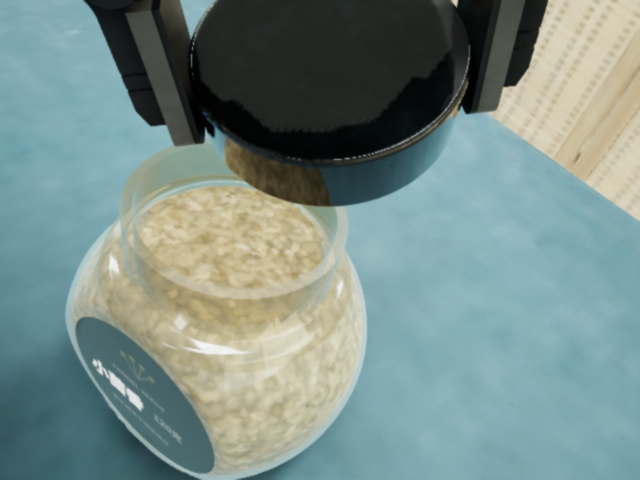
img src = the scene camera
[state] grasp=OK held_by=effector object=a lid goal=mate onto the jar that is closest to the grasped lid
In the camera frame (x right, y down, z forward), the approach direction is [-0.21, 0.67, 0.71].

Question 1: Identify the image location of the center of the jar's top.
(239, 207)
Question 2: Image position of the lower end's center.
(329, 98)
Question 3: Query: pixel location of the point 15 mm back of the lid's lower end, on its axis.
(328, 56)
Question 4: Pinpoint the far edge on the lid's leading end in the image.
(337, 7)
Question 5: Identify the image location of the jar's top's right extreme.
(349, 230)
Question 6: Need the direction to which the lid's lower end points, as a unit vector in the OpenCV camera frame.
[0.04, 0.43, 0.90]
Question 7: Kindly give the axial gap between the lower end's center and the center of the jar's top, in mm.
27.4 mm
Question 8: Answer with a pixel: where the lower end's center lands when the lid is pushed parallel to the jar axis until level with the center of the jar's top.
(309, 176)
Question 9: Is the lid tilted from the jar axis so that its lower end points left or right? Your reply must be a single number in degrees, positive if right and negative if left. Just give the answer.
12
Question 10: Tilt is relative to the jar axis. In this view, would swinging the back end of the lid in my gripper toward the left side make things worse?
Yes
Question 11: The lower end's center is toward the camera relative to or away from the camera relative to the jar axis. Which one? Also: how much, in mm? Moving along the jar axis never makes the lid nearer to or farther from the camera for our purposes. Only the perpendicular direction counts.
away, 19.2 mm
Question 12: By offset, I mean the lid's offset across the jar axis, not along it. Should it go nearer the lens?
Yes
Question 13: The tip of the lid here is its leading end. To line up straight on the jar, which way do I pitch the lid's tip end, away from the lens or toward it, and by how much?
Toward the lens, 19°
